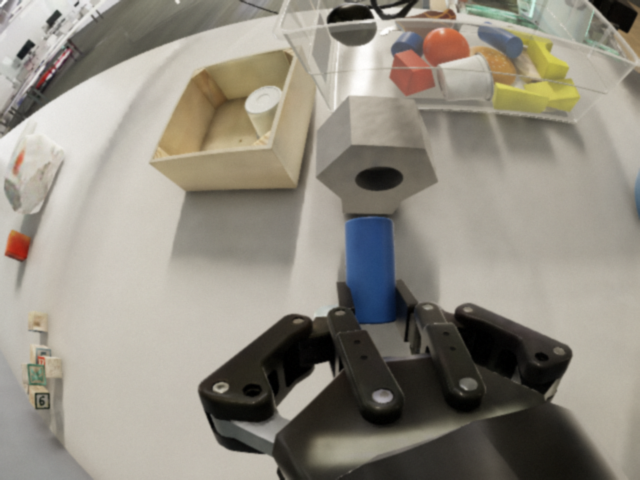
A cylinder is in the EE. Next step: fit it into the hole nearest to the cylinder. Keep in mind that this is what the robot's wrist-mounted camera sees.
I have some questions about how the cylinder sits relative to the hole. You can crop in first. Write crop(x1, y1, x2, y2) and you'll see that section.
crop(250, 120, 500, 370)
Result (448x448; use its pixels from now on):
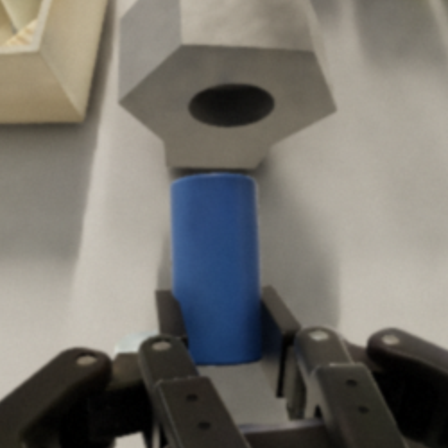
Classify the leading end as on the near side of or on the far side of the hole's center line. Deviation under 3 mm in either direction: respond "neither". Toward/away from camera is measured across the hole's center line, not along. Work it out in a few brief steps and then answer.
Leading end at (213,182), hole at (231,106)
Gap along the axis ≈ 29.3 mm
Pushed straight in, it lands at (209,105)
Its miss has a component of 2.8 px to the near side
Scale that way ≈ 1.41 px/mm
Offset = 2.8 / 1.41 = 2.0 mm
Final answer: neither
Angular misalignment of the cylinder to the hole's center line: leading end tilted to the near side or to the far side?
near side
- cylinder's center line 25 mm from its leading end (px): (215,259)
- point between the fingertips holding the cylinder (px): (211,316)
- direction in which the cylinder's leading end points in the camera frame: [-0.01, -0.99, 0.16]
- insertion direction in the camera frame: [0.02, -0.95, 0.31]
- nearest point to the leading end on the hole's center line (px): (236,183)
